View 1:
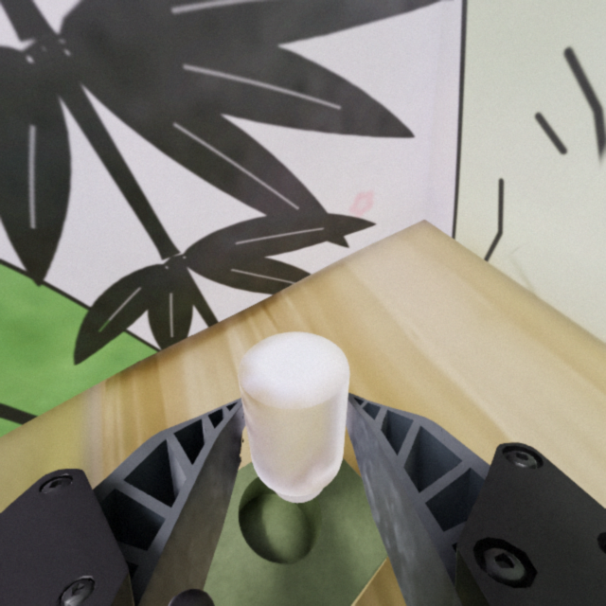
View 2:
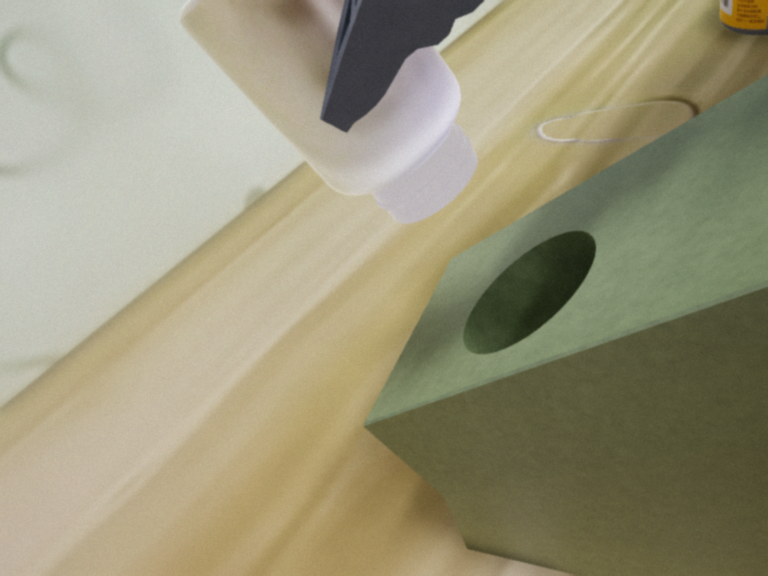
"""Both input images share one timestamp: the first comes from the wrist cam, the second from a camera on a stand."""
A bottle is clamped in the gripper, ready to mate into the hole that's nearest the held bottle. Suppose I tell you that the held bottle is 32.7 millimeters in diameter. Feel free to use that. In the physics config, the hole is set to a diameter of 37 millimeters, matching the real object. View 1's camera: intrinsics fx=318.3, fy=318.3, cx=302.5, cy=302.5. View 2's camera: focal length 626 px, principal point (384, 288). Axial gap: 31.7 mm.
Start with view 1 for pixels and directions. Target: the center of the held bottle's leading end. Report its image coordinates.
(298, 472)
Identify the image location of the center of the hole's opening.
(281, 512)
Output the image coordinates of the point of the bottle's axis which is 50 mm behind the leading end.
(294, 377)
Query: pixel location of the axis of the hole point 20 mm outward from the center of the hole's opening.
(291, 486)
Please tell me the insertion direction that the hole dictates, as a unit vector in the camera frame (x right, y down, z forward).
[-0.24, 0.84, 0.48]
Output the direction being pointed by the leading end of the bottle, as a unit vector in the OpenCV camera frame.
[0.02, 0.85, 0.52]
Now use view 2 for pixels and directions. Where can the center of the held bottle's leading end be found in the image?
(433, 185)
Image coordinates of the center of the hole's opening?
(525, 290)
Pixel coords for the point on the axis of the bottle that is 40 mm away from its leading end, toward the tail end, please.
(306, 29)
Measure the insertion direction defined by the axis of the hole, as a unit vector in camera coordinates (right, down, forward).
[0.70, 0.67, 0.24]
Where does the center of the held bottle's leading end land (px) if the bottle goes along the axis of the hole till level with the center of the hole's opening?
(529, 285)
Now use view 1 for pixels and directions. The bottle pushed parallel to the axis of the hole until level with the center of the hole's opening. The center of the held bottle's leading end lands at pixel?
(281, 515)
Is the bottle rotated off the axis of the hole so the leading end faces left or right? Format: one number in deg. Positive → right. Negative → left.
13
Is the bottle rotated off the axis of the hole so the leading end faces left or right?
Right
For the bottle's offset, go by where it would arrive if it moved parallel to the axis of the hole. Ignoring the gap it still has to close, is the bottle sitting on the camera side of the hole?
Yes
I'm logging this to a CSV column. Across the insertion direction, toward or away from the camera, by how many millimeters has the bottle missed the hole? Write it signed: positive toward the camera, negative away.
1.4
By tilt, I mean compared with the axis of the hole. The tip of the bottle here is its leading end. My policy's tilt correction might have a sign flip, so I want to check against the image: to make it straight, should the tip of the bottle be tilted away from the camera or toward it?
The tip should be tilted toward the camera.
